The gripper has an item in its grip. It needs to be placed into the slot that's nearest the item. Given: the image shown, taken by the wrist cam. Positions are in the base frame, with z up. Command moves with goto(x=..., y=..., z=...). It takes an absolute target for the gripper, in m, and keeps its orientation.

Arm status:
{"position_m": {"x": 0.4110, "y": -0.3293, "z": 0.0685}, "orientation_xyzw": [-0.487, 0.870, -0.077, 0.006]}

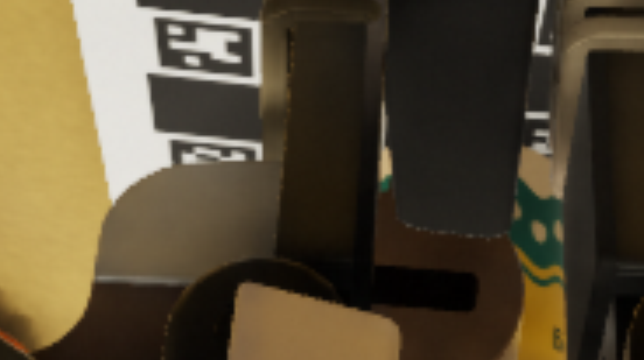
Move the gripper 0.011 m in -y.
goto(x=0.4110, y=-0.3403, z=0.0685)
